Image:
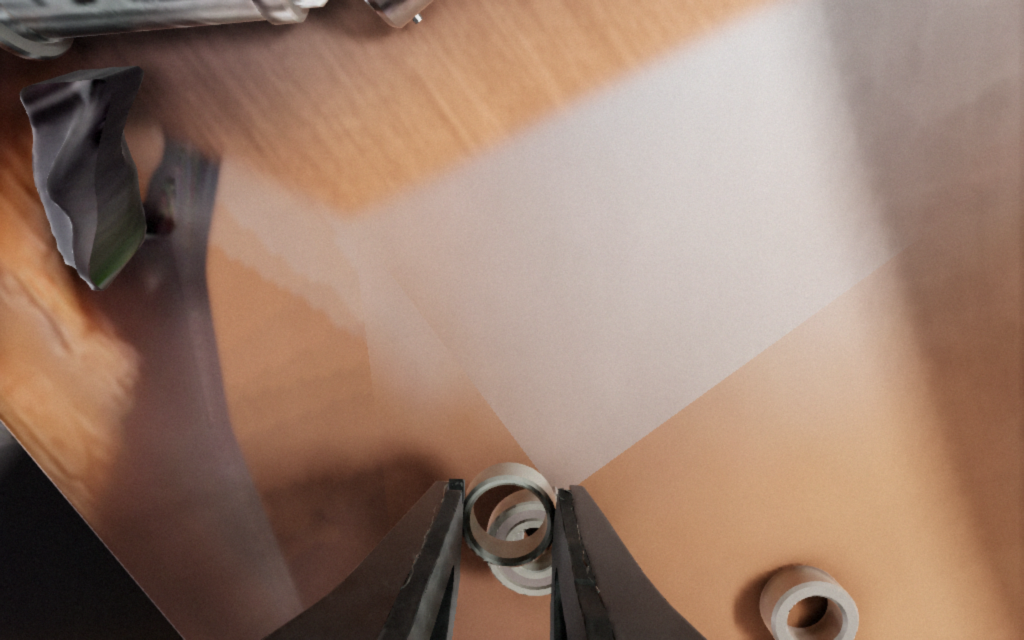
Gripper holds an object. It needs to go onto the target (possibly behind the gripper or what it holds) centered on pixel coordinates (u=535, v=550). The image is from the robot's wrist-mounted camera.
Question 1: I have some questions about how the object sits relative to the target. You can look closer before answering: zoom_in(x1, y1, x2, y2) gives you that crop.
zoom_in(280, 190, 730, 640)
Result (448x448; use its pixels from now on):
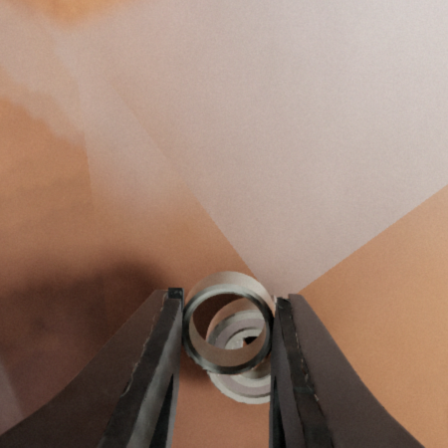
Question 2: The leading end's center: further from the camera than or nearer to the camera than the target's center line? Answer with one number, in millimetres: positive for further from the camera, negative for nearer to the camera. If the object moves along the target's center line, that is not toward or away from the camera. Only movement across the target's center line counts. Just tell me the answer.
-14.8
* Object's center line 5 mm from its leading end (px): x=227, y=326
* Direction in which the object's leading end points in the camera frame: [0.04, -0.12, 0.99]
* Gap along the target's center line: 9.3 mm
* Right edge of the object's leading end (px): x=274, y=314
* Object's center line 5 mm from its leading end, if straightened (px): x=228, y=326
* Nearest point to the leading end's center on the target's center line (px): x=254, y=385
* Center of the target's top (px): x=253, y=359
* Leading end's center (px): x=229, y=313
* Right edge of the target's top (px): x=304, y=359
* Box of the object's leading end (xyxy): [184, 270, 274, 356]
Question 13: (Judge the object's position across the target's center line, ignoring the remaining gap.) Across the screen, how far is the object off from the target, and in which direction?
5.1 mm to the left
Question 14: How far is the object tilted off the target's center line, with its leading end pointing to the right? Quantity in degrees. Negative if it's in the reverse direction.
1
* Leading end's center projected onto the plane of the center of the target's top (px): x=230, y=292
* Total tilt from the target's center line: 1°
